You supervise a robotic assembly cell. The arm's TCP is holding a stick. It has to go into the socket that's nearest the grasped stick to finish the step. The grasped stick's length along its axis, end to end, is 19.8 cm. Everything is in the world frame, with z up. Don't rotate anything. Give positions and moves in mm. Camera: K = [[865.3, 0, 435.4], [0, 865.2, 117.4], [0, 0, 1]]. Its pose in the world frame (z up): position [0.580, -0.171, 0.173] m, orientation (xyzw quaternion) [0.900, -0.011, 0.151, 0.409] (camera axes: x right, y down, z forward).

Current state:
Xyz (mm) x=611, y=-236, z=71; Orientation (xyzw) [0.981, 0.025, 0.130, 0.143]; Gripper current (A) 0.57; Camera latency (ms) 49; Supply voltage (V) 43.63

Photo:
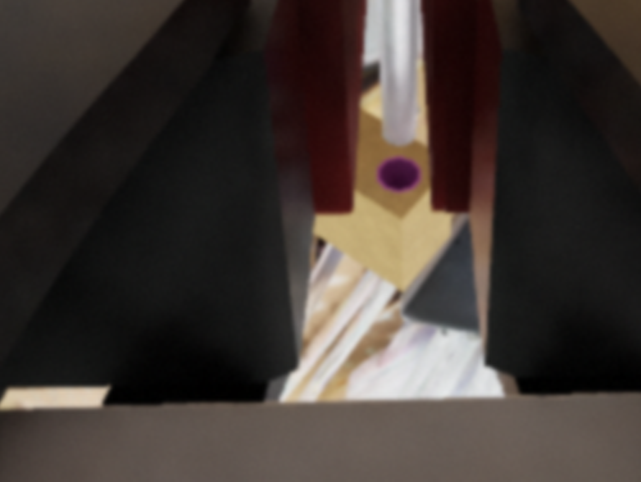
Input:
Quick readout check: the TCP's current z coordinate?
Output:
71
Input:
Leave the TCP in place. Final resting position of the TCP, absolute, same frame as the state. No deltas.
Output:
x=611, y=-236, z=71
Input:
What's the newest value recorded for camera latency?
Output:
49 ms
